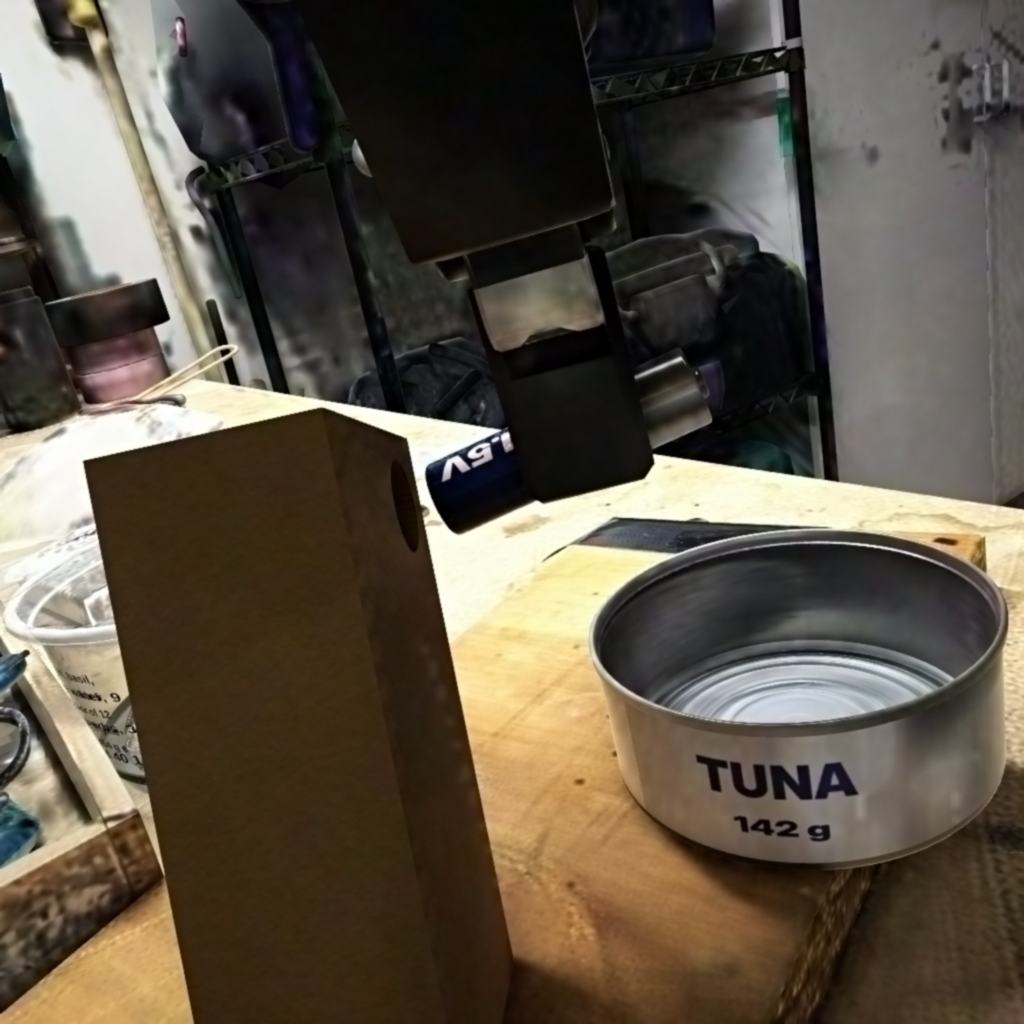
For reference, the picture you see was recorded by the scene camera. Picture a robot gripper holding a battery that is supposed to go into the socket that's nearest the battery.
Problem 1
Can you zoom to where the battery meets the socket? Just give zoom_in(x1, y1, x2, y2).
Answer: zoom_in(290, 300, 720, 730)
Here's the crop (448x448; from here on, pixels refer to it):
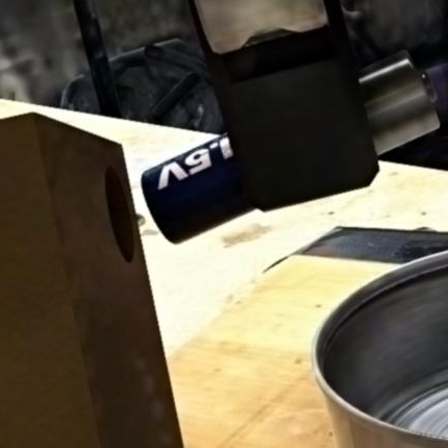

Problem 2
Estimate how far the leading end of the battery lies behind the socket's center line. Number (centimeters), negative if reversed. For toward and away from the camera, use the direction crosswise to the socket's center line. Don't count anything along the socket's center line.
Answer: 0.73

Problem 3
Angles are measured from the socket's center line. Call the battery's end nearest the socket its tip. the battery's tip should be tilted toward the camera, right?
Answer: yes

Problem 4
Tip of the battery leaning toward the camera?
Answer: No

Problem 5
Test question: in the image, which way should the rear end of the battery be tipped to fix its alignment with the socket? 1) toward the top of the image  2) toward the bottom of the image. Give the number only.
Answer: 2

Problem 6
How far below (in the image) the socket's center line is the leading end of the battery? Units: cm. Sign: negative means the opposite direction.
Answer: 0.05

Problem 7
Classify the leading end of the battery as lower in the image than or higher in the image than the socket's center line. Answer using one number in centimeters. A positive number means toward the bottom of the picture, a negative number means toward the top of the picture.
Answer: 0.05

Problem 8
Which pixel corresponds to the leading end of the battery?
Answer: [159, 209]

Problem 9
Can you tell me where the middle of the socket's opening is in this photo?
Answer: [120, 214]

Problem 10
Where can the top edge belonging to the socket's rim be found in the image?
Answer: [109, 165]

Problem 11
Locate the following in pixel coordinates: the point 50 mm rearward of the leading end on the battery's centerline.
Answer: [429, 85]

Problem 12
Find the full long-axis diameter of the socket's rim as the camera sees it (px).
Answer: 99 px

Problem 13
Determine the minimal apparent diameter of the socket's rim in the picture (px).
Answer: 21 px

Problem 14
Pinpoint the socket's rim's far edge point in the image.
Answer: [129, 212]

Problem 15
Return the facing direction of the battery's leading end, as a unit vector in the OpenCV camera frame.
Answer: [-0.89, 0.40, 0.20]

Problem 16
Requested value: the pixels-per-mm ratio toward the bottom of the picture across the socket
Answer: 6.0

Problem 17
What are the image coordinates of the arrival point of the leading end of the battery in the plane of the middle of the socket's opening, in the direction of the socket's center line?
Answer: [129, 215]

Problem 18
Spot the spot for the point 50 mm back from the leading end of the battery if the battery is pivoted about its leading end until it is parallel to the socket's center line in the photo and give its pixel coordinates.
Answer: [446, 148]

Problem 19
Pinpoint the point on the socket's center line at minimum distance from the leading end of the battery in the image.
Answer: [151, 207]
